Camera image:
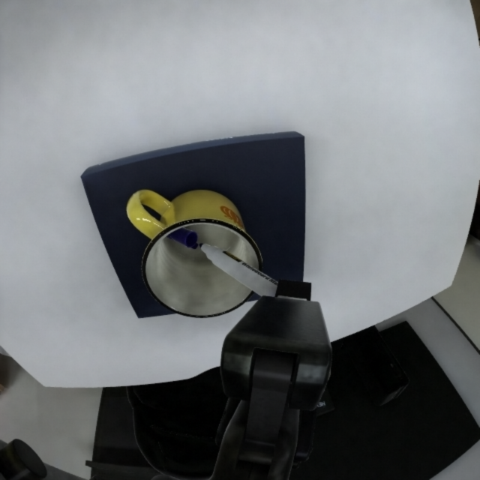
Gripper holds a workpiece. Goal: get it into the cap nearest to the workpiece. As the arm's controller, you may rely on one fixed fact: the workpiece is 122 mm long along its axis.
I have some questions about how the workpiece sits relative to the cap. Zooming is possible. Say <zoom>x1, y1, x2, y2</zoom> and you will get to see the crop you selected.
<zoom>130, 180, 230, 280</zoom>
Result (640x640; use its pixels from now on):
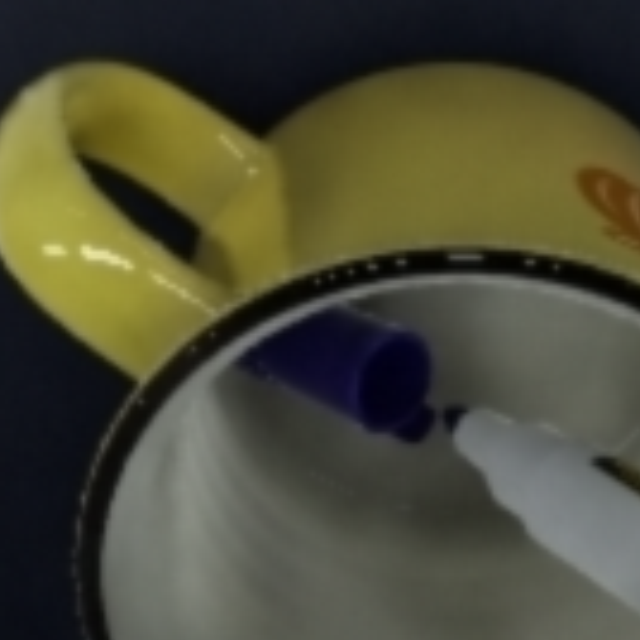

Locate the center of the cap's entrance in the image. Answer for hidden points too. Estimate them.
(393, 382)

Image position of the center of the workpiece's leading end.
(445, 411)

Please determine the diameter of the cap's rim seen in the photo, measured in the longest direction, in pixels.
91

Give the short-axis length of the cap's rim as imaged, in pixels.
63

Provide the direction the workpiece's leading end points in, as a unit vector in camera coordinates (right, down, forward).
[-0.67, -0.36, 0.65]

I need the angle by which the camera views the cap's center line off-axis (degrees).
45

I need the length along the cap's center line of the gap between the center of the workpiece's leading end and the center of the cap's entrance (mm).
7

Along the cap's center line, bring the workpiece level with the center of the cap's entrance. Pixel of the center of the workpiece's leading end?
(411, 396)

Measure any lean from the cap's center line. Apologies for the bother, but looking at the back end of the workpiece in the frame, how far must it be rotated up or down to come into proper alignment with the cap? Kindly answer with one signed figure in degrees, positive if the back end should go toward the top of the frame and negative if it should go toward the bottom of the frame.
+6°

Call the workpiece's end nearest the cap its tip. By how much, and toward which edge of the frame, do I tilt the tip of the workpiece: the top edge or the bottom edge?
6° toward the bottom edge

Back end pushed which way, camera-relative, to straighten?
Away from the camera.

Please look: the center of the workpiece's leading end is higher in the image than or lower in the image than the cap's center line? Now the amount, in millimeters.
1 mm lower

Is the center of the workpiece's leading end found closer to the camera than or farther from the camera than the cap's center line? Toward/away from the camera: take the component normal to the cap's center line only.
farther

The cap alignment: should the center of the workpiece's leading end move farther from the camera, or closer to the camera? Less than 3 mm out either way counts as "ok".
closer
